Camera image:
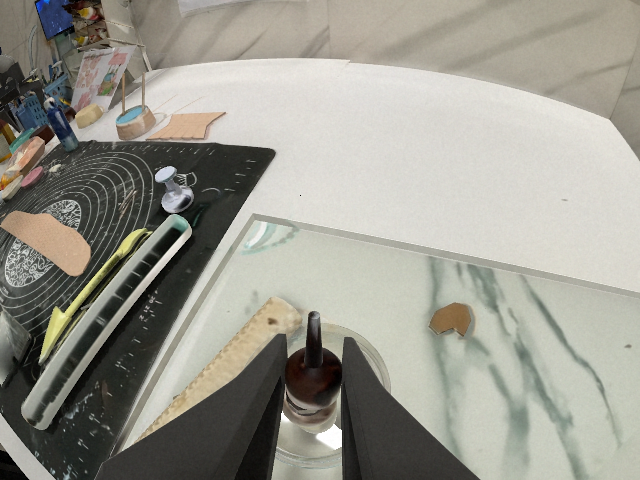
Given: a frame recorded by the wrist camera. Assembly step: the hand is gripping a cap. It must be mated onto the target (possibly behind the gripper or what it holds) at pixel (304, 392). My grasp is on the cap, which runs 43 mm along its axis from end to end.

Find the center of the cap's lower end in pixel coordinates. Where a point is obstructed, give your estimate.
[313, 388]
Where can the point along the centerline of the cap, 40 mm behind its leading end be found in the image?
[313, 320]
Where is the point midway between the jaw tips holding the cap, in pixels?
[314, 347]
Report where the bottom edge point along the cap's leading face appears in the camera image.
[313, 411]
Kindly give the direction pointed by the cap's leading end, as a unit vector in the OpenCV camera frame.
[-0.02, 0.83, 0.55]
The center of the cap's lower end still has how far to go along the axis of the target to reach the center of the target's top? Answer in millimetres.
Can't tell exactly when looking along the axis: roughly 1 to 15 mm. A side view would help.
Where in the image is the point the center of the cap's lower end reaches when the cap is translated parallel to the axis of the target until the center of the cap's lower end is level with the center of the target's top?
[314, 391]
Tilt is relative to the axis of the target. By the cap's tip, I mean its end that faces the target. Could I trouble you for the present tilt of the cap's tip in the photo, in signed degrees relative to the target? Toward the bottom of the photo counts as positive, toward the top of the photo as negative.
+17°
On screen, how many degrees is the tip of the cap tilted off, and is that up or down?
17°, down
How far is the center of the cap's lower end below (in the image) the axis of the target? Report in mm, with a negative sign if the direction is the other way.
-0.3
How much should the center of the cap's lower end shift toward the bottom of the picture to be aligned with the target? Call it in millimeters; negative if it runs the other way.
0.3
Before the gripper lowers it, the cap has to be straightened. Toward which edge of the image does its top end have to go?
Left
